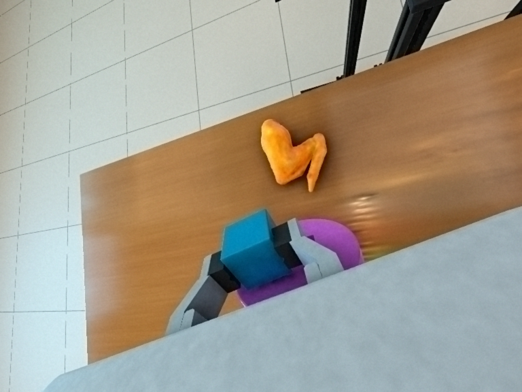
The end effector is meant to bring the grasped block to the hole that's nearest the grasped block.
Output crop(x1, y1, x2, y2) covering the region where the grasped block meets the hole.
crop(200, 200, 360, 360)
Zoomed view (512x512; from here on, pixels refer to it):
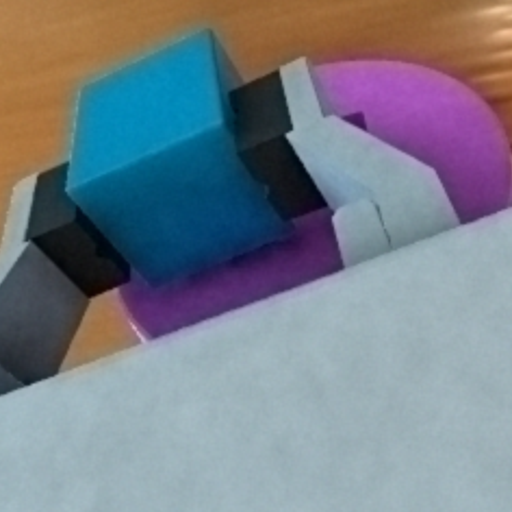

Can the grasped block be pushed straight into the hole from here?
No. Swing the grasped block's tail end 6 degrees right and 7 degrees farther from the camera, pivoting on its leading end. Twist it 6 degrees clockwise, as seen from its tail end. Move the grasped block 16 mm right and 2 mm farther from the camera. Then guide it straight in.

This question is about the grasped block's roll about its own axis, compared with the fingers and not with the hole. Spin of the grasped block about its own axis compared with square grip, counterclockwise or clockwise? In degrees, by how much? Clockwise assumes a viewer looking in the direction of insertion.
Counterclockwise, 1 degree

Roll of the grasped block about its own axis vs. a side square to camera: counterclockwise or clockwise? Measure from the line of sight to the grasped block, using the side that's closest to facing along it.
Clockwise

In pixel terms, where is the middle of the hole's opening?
(293, 179)

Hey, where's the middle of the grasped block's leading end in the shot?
(216, 204)

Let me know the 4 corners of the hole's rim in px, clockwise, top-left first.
(222, 152), (362, 110), (386, 214), (213, 259)

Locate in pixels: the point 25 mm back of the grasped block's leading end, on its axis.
(152, 116)

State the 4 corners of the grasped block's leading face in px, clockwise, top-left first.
(150, 180), (273, 127), (298, 233), (151, 292)

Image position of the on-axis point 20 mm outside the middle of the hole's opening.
(255, 99)

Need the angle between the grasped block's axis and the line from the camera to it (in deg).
47 degrees

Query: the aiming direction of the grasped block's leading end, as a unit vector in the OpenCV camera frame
[0.46, 0.76, 0.46]

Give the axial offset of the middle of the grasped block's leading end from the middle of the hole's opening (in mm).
5 mm

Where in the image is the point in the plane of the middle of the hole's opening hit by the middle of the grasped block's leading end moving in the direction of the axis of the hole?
(227, 223)

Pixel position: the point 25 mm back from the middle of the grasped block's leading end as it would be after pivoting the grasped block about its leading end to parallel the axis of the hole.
(161, 100)
